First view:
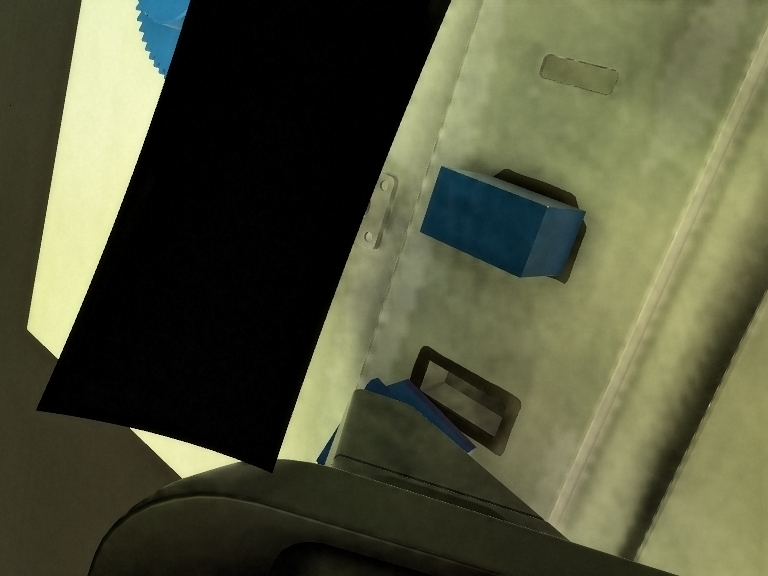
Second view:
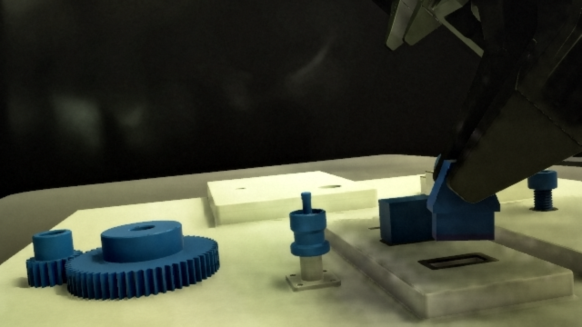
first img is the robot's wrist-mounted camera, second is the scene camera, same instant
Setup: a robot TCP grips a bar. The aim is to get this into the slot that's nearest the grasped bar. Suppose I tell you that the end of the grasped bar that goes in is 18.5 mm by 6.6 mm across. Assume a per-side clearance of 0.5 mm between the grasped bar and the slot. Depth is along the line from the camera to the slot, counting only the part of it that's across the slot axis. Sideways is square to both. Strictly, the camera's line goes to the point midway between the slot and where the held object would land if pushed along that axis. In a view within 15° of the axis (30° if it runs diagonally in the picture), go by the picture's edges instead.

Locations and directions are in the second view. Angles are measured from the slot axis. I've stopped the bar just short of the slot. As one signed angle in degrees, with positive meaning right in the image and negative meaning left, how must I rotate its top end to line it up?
-3°
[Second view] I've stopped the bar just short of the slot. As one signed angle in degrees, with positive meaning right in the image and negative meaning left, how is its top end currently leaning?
3°
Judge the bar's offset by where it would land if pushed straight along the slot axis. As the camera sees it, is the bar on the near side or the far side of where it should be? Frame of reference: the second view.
the near side
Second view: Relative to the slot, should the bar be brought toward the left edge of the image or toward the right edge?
It should be brought toward the left edge.
